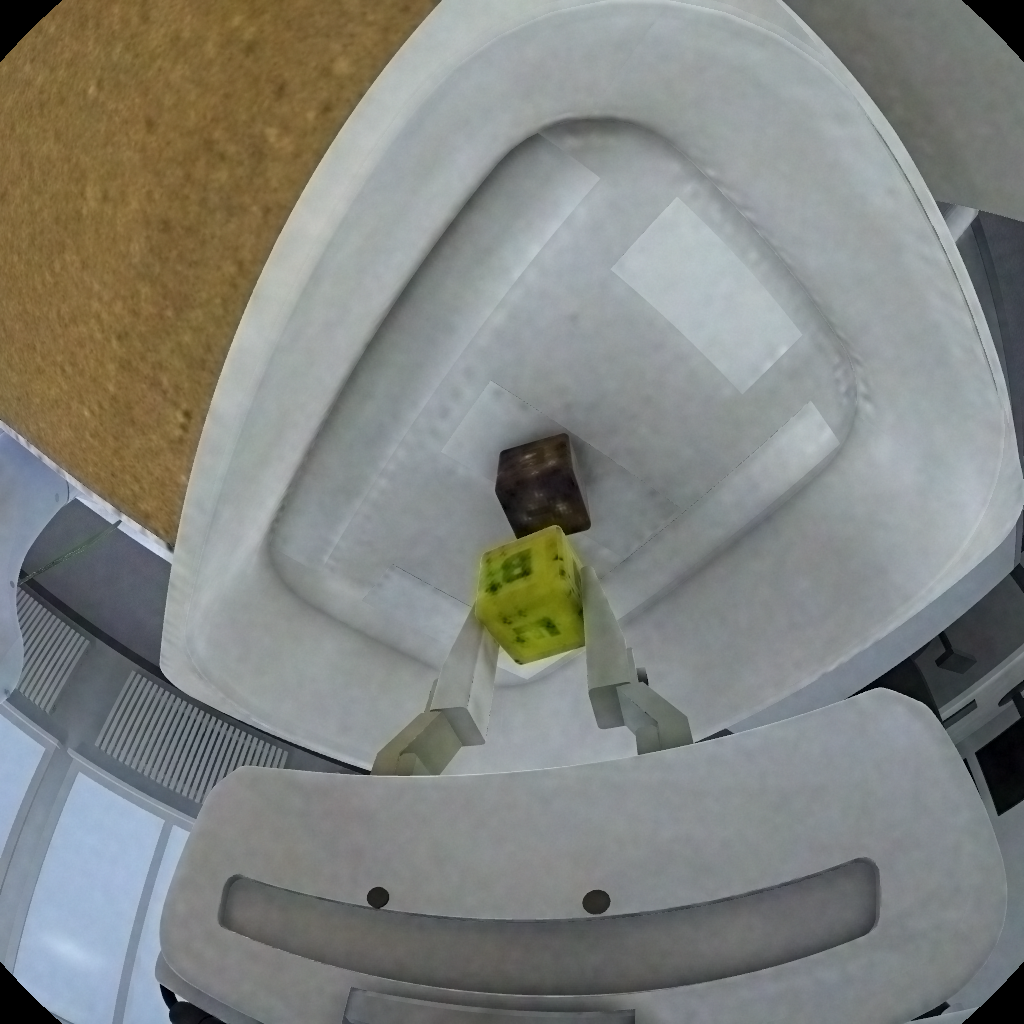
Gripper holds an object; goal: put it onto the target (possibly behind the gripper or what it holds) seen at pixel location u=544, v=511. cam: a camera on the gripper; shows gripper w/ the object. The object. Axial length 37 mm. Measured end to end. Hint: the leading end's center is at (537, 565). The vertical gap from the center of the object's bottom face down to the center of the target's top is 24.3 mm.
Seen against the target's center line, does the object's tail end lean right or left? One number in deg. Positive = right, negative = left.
1
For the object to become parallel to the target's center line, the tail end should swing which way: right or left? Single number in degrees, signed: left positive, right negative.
1
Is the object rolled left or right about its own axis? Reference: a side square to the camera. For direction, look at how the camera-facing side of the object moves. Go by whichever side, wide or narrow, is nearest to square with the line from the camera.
Left
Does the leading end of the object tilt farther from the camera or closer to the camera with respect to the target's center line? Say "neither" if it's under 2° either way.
neither
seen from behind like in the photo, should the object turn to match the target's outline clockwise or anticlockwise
clockwise
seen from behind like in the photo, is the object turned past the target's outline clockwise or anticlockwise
anticlockwise
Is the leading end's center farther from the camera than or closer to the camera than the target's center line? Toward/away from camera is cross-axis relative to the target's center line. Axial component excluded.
Farther
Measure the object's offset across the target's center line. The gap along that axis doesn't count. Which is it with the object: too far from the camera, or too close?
Too far from the camera, 10.4 mm.
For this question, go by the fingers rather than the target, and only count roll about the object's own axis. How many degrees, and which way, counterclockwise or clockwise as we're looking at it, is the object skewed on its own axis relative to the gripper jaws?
11 degrees counterclockwise
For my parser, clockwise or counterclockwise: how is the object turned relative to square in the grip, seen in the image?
counterclockwise
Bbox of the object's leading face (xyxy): [480, 521, 591, 603]
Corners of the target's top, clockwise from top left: (494, 491), (571, 470), (591, 530), (520, 548)
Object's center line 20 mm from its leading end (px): (538, 599)
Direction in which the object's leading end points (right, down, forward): [0.03, -0.59, 0.81]
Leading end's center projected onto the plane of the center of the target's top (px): (537, 529)
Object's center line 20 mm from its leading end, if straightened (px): (537, 600)
